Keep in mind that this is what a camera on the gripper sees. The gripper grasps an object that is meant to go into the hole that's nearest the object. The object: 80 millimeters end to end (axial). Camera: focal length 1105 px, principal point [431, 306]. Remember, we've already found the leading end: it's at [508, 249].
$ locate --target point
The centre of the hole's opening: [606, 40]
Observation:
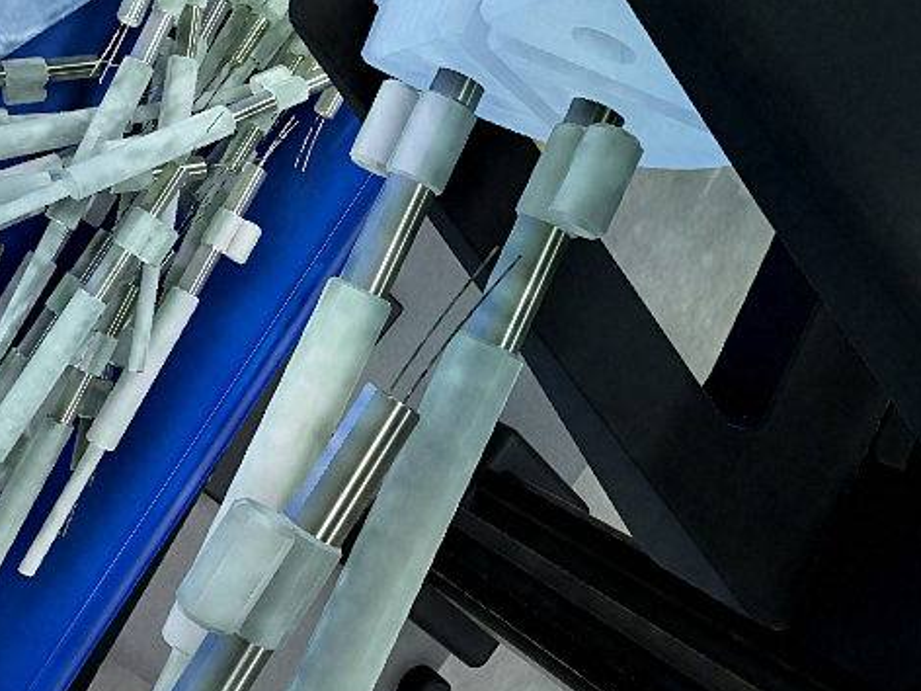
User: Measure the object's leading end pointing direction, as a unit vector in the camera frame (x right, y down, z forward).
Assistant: [0.54, -0.84, 0.07]

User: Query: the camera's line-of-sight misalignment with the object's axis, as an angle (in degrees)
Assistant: 81

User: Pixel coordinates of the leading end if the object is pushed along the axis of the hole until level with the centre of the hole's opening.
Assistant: [597, 59]

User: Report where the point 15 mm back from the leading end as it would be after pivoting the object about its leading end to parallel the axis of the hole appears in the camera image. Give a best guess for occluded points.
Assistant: [389, 504]

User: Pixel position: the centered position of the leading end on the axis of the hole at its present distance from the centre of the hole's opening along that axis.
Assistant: [512, 242]

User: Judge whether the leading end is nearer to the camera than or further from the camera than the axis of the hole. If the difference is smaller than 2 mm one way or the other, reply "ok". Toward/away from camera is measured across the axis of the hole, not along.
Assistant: further

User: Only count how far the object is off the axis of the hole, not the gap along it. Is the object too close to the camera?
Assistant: No.

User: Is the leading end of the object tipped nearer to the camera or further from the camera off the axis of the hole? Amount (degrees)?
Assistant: 1 degree further

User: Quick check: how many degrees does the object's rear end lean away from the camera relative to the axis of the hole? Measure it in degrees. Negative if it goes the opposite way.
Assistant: -1
